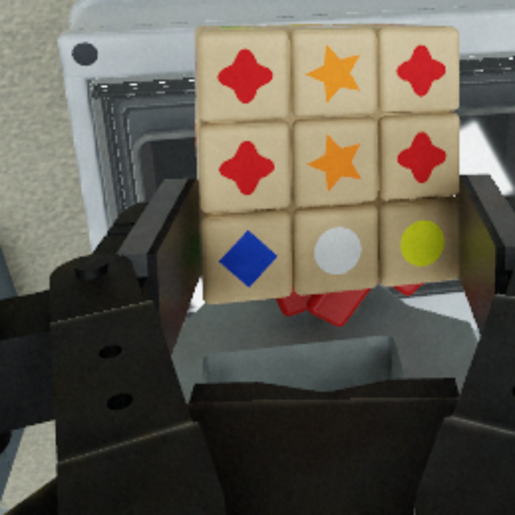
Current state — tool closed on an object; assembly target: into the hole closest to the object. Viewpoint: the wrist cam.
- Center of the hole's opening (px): (308, 425)
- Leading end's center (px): (314, 251)
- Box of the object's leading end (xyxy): [197, 212, 462, 309]
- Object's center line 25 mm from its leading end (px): (313, 147)
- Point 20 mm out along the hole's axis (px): (306, 364)
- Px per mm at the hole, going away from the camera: 3.4
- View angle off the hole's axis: 41°
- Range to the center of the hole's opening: 20.3 cm
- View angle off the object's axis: 71°
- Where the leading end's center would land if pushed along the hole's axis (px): (317, 404)
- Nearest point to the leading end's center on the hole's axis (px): (303, 269)
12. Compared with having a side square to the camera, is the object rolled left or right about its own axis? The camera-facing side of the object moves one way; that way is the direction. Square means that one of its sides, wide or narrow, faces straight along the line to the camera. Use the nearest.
Right
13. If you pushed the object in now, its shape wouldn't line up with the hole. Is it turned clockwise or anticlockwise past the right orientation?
It's turned anticlockwise past it.
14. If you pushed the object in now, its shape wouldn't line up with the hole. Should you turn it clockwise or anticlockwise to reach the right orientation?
Turn it clockwise.
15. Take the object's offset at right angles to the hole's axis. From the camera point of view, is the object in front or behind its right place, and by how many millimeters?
Behind, 6.4 mm
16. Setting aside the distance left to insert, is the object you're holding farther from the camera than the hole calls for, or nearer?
Farther
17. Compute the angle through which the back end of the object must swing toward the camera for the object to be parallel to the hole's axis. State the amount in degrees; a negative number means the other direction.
+18
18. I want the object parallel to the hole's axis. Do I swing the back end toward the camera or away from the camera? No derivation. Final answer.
Toward
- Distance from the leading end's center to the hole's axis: 6.9 mm
